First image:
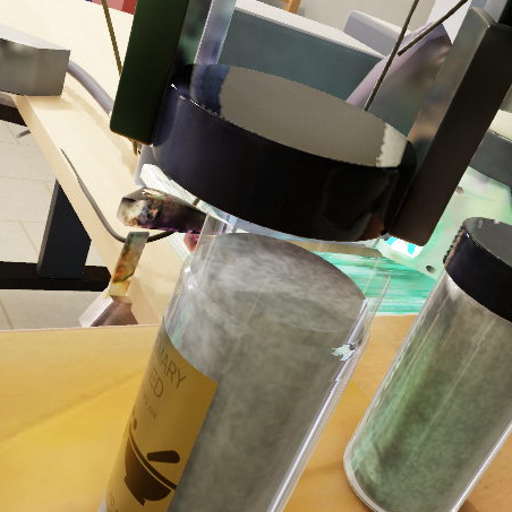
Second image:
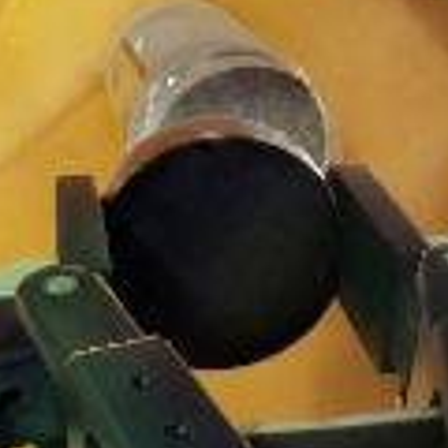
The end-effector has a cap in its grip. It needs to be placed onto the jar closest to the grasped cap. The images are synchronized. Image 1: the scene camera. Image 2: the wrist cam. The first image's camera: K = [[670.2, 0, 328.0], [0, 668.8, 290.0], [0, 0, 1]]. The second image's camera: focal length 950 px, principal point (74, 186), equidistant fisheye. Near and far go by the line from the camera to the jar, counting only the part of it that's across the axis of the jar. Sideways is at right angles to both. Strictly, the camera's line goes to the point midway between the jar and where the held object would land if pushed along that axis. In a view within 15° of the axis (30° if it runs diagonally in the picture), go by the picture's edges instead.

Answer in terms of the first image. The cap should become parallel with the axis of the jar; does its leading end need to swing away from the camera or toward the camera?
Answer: toward
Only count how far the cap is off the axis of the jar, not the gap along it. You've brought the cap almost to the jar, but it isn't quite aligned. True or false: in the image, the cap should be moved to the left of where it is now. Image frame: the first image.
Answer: False
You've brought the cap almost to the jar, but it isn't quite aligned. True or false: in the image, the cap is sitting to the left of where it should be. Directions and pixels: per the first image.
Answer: True
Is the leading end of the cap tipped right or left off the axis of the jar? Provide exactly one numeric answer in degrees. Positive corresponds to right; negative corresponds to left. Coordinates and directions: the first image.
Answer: 3
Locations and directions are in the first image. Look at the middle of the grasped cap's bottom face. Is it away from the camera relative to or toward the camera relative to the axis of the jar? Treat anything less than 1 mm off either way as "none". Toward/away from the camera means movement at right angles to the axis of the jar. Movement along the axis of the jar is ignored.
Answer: toward
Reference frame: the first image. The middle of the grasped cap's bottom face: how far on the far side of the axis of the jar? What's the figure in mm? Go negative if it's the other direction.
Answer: -8.9
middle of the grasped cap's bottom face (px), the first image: (277, 179)
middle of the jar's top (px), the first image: (287, 278)
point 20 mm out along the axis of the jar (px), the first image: (323, 192)
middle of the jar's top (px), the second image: (239, 152)
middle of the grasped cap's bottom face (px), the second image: (213, 231)
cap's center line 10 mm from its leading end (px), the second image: (220, 254)
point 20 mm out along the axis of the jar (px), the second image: (262, 183)
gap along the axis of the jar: 21.8 mm
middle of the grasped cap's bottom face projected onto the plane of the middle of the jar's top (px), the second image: (194, 192)
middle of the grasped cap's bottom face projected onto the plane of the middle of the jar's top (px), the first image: (238, 280)
